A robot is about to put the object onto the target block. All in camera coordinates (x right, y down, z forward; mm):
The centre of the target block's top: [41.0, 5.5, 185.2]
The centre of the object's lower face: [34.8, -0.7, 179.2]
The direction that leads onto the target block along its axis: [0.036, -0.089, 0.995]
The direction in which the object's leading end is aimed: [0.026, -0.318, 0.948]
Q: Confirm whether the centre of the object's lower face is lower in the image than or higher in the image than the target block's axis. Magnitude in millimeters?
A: higher, 7 mm

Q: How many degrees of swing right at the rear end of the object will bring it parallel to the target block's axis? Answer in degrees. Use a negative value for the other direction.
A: -0.5

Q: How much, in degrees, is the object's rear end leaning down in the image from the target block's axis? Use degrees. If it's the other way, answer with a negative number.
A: 13.4

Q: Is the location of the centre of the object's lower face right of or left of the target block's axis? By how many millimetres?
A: left, 6 mm
